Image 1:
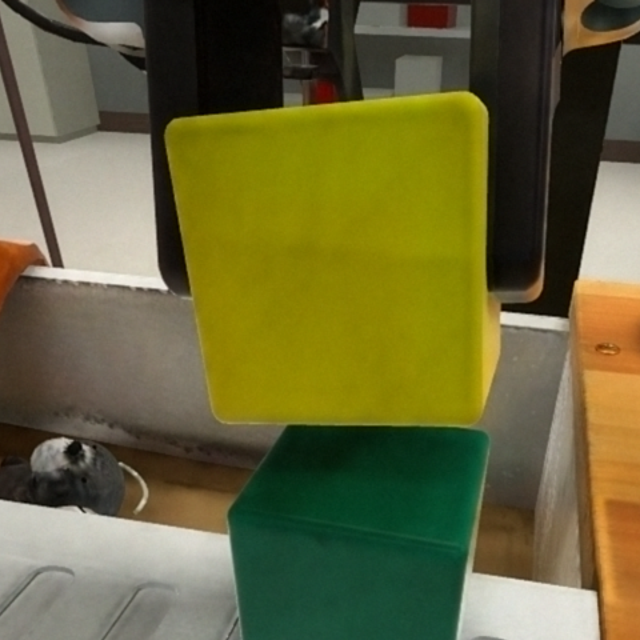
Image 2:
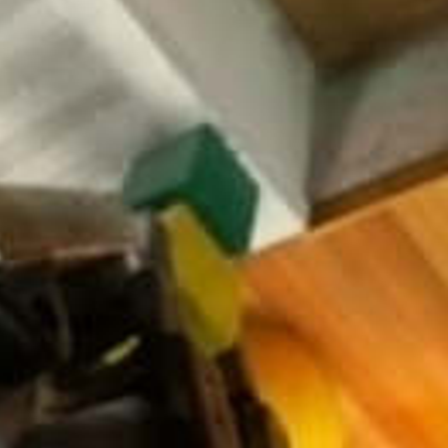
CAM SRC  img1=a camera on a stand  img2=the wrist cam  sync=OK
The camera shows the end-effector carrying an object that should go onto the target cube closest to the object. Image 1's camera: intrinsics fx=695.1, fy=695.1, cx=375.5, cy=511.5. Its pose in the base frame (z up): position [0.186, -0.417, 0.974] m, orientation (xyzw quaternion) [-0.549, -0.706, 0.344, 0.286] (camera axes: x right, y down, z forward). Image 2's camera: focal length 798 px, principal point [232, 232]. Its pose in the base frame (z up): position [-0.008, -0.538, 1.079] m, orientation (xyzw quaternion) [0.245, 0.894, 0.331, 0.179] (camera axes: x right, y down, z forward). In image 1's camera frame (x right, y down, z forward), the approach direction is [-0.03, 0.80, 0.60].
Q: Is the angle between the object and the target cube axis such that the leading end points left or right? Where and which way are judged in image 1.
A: Right

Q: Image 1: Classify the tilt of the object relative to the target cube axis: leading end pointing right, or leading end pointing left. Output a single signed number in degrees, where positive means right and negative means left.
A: 5.0

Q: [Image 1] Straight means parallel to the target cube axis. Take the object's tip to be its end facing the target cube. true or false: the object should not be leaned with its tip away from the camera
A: false

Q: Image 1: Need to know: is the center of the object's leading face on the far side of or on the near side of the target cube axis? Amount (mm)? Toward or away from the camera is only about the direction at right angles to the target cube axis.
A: 0.0 mm

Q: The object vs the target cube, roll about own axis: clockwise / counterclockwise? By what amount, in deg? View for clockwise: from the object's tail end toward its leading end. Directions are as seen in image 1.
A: Counterclockwise, 0.8 deg

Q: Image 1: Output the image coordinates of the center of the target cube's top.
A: [370, 464]

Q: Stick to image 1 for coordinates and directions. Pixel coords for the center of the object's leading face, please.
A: [371, 390]

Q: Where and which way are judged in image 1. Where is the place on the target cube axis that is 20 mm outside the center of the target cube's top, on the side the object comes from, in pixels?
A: [374, 317]

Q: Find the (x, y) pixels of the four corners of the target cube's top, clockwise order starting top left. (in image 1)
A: [299, 399], [494, 426], [467, 553], [220, 510]

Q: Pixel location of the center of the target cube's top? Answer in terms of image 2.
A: [178, 238]

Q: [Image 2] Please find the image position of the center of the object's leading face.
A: [170, 265]

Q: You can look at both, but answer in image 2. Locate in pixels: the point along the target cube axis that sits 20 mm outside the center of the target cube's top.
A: [162, 291]

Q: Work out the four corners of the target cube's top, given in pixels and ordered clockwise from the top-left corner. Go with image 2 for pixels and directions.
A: [105, 219], [189, 182], [251, 256], [169, 286]

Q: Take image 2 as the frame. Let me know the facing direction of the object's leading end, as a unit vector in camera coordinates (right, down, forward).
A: [0.08, -0.52, 0.85]

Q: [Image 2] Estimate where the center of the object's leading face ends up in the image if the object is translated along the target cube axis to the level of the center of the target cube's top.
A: [178, 237]

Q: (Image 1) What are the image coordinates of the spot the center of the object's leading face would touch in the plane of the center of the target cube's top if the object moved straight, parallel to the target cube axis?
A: [369, 464]
